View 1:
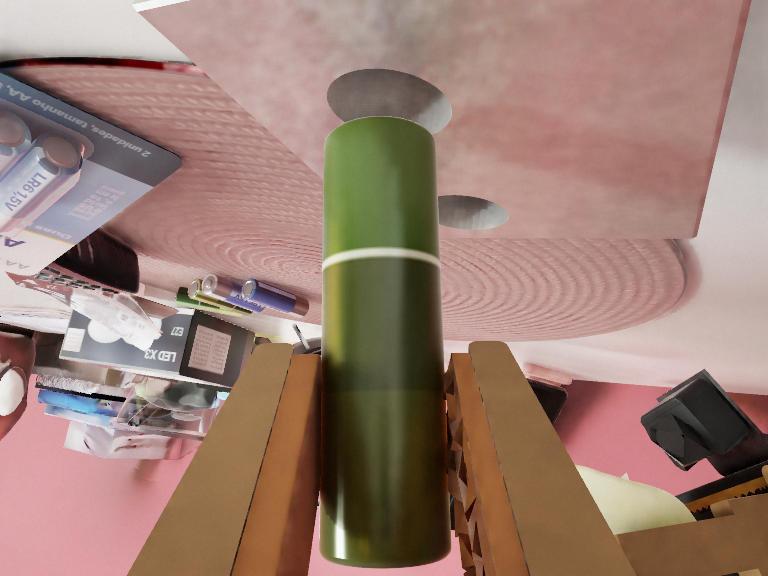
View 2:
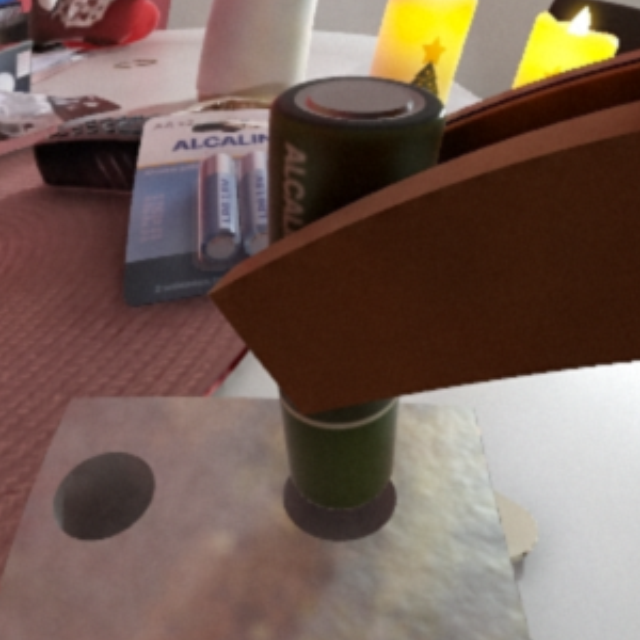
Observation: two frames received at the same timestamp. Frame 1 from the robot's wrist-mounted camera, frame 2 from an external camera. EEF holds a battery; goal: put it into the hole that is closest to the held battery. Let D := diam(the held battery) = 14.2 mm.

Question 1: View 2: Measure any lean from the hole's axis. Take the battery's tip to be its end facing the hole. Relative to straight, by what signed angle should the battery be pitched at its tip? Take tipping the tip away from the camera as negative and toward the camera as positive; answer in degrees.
+8.9°
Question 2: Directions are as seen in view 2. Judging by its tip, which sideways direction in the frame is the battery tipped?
Right
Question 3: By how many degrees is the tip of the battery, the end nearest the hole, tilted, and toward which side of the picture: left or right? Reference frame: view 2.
3.2° to the right
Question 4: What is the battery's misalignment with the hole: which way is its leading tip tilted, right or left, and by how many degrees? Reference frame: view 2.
Right, 3.2 degrees
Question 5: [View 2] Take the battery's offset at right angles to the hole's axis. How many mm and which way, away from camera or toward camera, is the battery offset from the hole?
0.6 mm away from the camera.
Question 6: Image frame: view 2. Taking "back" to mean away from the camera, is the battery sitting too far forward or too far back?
too far back
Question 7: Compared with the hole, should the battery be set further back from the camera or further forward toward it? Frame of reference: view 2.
Further forward
